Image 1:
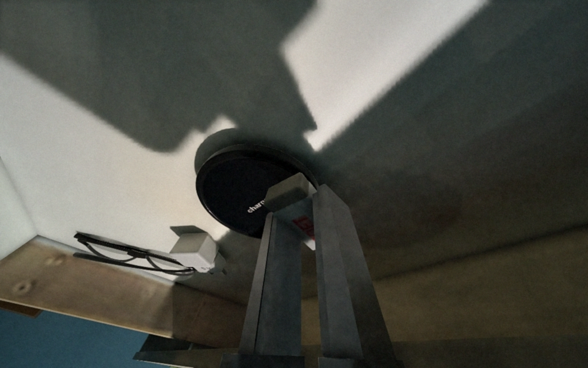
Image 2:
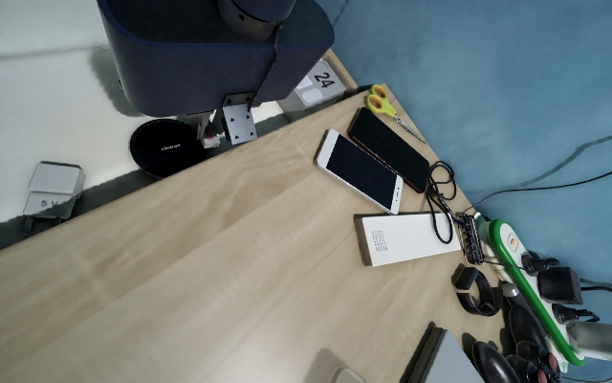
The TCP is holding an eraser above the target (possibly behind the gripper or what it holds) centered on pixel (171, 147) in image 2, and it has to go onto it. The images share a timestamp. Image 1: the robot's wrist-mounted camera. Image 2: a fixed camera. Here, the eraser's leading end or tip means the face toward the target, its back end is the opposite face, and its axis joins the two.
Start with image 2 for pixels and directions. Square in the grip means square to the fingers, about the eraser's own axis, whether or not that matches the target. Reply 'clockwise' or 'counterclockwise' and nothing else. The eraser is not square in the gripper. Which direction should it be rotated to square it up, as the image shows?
counterclockwise
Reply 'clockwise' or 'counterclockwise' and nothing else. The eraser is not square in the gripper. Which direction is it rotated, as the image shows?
clockwise
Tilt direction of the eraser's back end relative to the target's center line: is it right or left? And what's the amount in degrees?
right, 1°
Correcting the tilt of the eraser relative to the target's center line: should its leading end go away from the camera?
yes
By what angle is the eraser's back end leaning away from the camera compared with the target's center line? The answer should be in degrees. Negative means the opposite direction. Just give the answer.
3
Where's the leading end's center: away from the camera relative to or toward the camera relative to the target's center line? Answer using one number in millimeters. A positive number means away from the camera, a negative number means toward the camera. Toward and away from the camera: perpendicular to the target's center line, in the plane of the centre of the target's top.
14.7
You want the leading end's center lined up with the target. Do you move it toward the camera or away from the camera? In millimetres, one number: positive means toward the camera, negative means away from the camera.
14.7
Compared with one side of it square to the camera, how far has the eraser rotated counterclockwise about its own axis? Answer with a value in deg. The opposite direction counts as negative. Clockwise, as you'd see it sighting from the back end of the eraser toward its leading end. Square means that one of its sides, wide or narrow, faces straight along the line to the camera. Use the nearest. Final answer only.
29
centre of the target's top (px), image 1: x=258, y=205
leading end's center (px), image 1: x=307, y=206
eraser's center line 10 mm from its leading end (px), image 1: x=306, y=221
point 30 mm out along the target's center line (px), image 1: x=244, y=244
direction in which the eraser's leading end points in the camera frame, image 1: [0.10, -0.59, 0.80]
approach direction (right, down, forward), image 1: [0.11, -0.64, 0.76]
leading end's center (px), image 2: x=205, y=134
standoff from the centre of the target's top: 19.7 mm
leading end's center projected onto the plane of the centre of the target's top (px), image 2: x=204, y=142
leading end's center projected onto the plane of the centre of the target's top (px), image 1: x=308, y=182
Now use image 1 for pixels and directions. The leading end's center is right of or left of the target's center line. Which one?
right
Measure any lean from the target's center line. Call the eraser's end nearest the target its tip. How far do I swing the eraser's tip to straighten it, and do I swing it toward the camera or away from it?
4°, toward the camera
